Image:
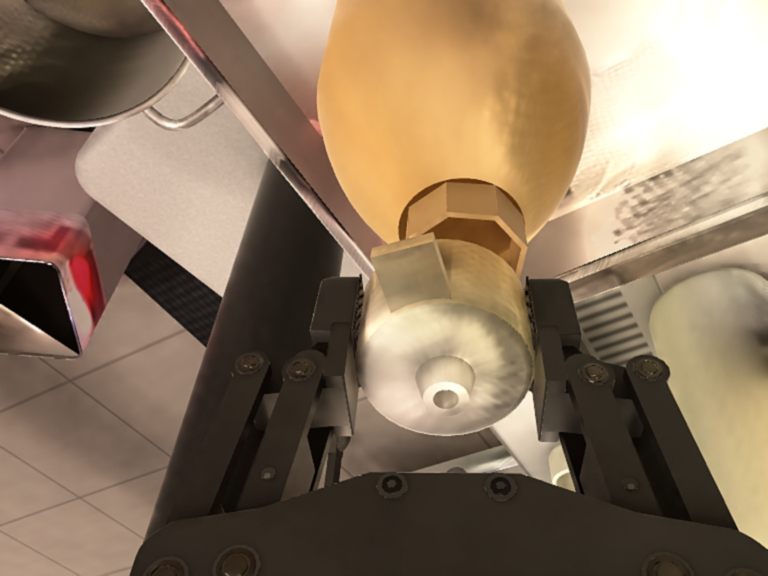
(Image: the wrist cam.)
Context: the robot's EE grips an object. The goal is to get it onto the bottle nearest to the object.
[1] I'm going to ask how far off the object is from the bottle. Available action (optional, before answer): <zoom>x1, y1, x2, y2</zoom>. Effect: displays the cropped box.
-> <zoom>280, 140, 650, 510</zoom>
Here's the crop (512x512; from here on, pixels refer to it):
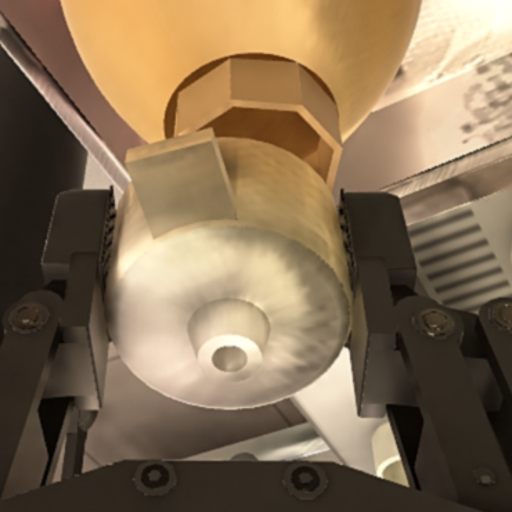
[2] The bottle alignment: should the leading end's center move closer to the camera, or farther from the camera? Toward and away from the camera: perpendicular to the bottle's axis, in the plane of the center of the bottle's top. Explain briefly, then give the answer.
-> Leading end at (225, 230), bottle at (254, 168)
Gap along the axis ≈ 18.1 mm
Pushed straight on, it lands at (224, 160)
Its miss has a component of 8.6 px closer to the camera
Scale that way ≈ 4.29 px/mm
Offset = 8.6 / 4.29 = 2.0 mm
Answer: farther
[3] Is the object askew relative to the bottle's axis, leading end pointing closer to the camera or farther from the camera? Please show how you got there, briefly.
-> Leading end at (225, 230)
30 mm back along its center line: (230, 356)
If it were straight, that would be at (227, 376)
The difference has a component of 17.7 px closer to the camera
At about 4.48 px/mm, that's 17.7 / 4.48 = 4.0 mm
Its back end leans asin(4.0 / 30) = 8° that way, so its leading end points farther from the camera
Answer: farther
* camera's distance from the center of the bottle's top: 17.7 cm
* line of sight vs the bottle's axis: 40°
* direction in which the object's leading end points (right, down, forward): [0.05, -0.57, 0.82]
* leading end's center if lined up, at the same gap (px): (258, 238)
